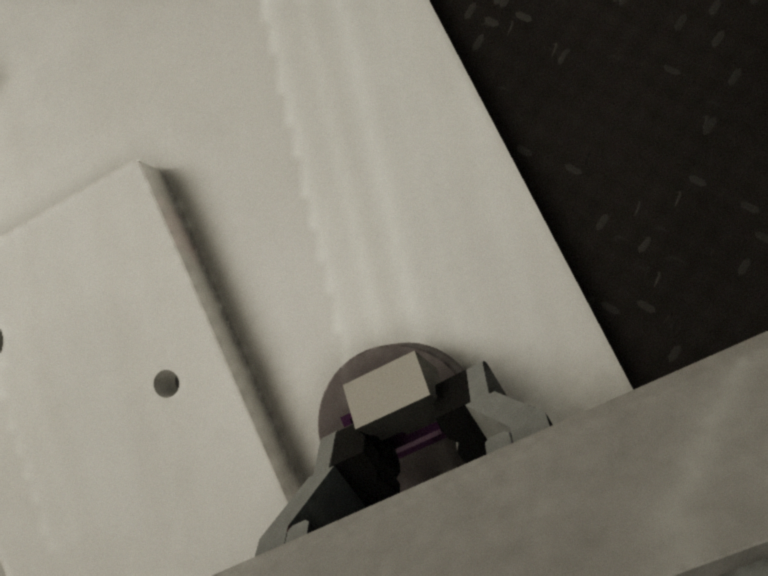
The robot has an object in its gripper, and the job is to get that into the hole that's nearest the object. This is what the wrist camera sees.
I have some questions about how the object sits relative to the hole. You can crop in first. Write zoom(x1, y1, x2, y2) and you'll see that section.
zoom(280, 280, 540, 540)
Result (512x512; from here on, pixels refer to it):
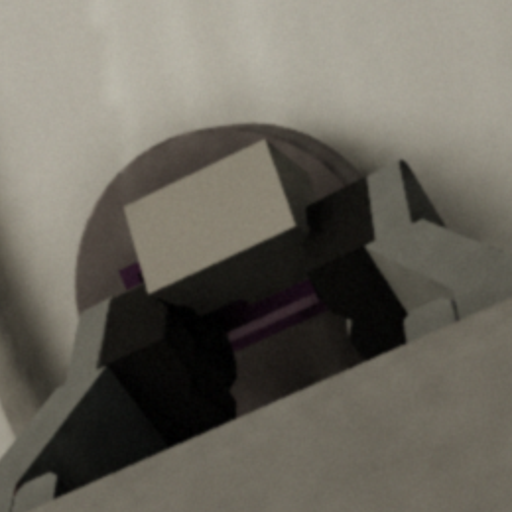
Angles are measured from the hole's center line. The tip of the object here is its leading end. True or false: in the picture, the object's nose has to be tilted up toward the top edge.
True
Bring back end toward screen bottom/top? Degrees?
Toward screen bottom, 19°
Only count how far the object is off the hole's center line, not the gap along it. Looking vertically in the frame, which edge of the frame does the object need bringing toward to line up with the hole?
The bottom edge
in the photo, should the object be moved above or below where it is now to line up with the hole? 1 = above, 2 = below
2
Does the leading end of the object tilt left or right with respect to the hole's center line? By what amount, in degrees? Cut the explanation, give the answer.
right, 14°
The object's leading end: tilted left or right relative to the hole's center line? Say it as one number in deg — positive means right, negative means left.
14
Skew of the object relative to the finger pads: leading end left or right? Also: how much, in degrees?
0°
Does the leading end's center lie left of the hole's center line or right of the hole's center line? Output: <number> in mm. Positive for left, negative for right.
-9.2
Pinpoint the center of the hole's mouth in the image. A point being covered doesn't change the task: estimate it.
(227, 287)
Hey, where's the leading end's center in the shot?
(281, 260)
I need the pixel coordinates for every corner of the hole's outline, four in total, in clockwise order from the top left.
(137, 273), (276, 209), (319, 301), (178, 365)
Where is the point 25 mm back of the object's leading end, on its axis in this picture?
(209, 217)
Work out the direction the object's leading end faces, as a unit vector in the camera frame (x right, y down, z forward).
[0.41, 0.37, 0.83]
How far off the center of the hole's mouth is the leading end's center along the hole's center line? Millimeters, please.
Unclear from nearly end-on: about 0 to 13 mm. A look from the side would help.
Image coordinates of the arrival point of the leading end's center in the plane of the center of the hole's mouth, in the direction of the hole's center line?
(288, 254)
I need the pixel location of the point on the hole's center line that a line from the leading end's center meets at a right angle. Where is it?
(218, 295)
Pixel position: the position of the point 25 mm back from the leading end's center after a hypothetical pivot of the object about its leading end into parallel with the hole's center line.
(253, 286)
